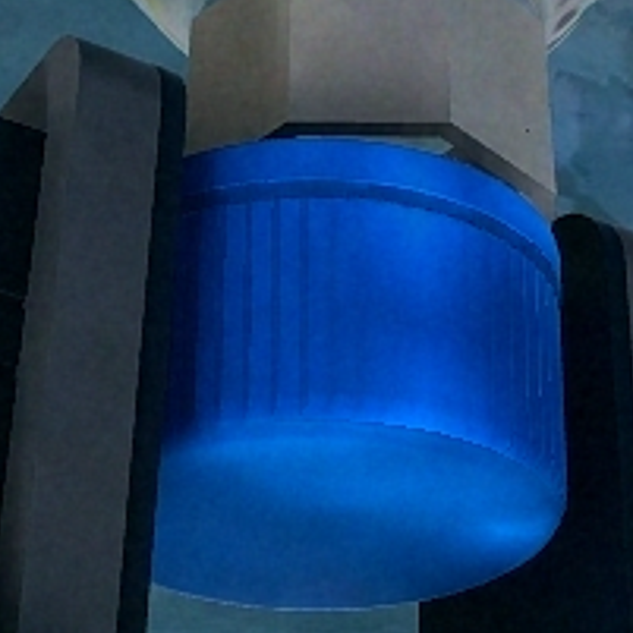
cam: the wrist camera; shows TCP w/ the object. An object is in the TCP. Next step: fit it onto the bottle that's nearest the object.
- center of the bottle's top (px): [366, 240]
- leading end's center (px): [317, 268]
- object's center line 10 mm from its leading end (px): [316, 410]
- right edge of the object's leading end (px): [558, 268]
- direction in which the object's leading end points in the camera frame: [0.00, -0.87, 0.49]
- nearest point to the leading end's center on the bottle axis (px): [366, 271]
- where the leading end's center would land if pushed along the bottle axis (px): [317, 236]

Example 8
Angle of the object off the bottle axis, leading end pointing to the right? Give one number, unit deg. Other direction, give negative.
0

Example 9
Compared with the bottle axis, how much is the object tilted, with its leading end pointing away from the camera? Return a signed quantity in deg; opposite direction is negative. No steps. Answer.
-6

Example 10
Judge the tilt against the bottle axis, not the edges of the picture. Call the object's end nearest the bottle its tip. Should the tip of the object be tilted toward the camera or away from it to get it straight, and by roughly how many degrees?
Away from the camera, 6°

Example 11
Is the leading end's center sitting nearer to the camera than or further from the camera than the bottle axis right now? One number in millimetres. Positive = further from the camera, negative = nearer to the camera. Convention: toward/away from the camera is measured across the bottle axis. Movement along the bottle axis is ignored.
-0.3
